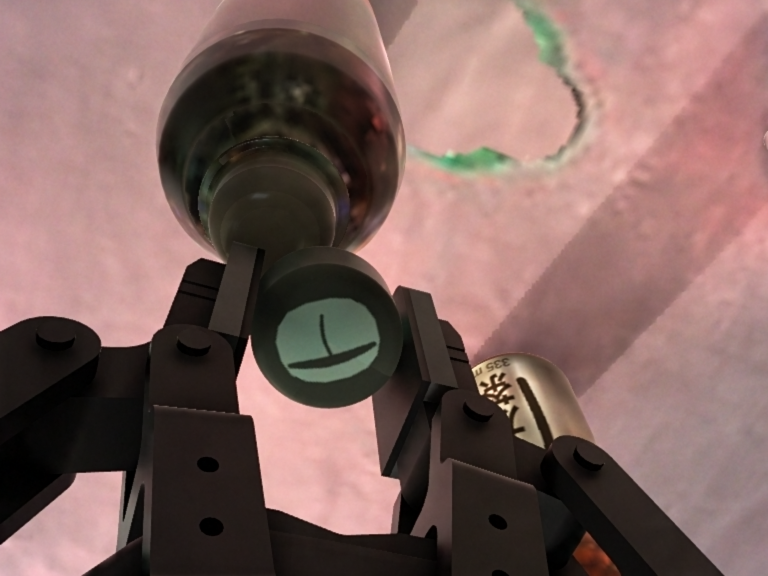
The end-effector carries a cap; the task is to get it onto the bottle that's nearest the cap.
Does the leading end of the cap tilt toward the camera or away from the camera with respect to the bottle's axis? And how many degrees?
away, 10.9°

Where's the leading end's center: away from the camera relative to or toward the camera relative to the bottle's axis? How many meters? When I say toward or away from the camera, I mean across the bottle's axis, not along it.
away, 0.013 m

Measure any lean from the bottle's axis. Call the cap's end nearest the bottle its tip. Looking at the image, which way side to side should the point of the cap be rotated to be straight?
Right

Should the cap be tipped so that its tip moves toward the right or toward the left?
Its tip should move toward the right.
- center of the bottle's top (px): (270, 238)
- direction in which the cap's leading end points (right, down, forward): [-0.13, -0.31, 0.94]
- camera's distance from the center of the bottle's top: 15.2 cm
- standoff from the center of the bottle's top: 0.006 m
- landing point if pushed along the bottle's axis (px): (323, 298)
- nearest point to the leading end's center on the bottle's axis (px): (267, 251)
